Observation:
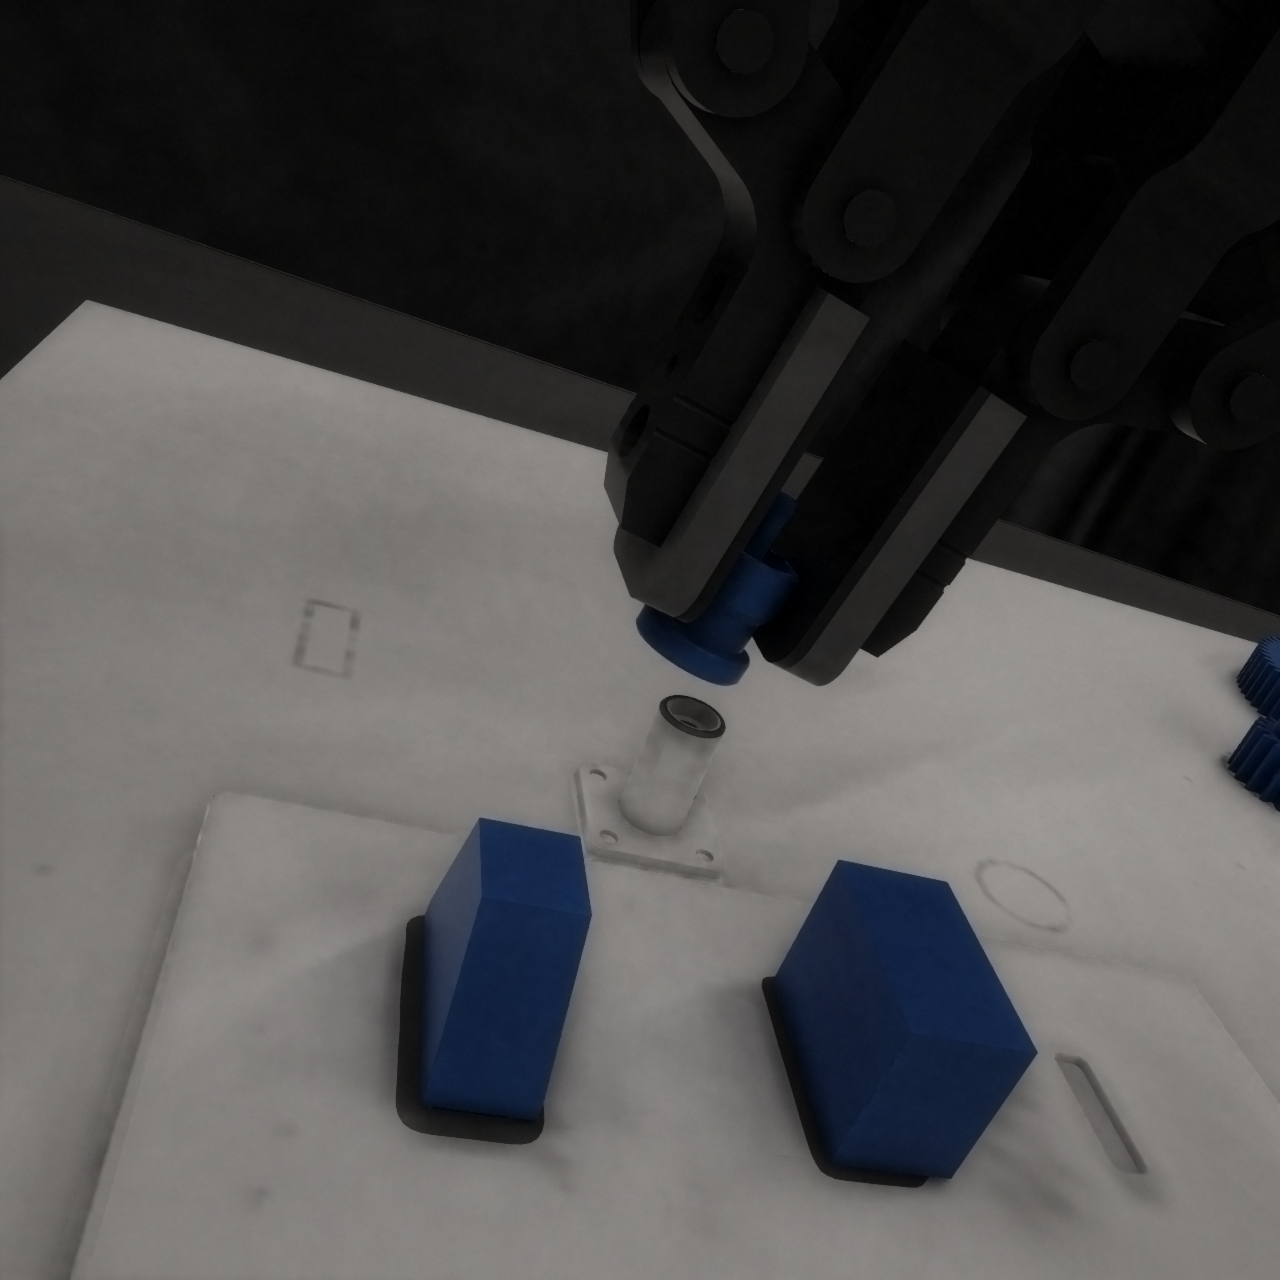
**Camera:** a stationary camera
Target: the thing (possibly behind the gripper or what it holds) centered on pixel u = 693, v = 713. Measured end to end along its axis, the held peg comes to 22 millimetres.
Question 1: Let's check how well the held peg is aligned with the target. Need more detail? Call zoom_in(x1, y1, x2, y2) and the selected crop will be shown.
zoom_in(510, 430, 880, 800)
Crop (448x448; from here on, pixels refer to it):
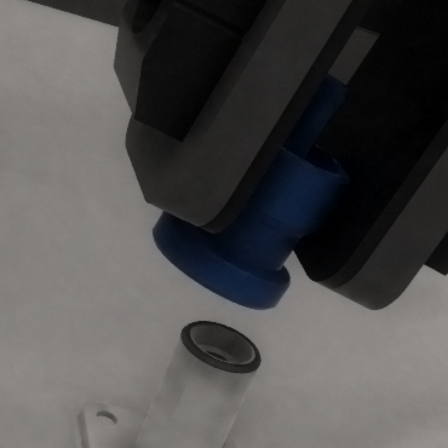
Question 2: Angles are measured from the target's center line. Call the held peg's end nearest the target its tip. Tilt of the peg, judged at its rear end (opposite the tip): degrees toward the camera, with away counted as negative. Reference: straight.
-9°
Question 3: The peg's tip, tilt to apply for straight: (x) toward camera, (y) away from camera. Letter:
y
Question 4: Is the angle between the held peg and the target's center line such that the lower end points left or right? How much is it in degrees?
9° left
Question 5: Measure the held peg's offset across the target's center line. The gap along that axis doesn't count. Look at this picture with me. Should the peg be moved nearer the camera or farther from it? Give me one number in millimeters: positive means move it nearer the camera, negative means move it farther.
+2.1 mm
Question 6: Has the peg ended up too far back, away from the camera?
Yes
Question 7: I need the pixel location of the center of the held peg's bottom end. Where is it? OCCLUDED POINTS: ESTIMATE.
(212,270)
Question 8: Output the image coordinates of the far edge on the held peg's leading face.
(219,252)
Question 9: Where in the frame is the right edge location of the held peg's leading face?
(274,308)
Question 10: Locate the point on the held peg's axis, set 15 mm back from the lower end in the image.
(293,142)
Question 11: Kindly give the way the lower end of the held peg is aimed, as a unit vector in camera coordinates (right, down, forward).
[-0.51, 0.82, 0.28]
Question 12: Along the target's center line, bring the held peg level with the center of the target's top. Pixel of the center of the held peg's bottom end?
(191,319)
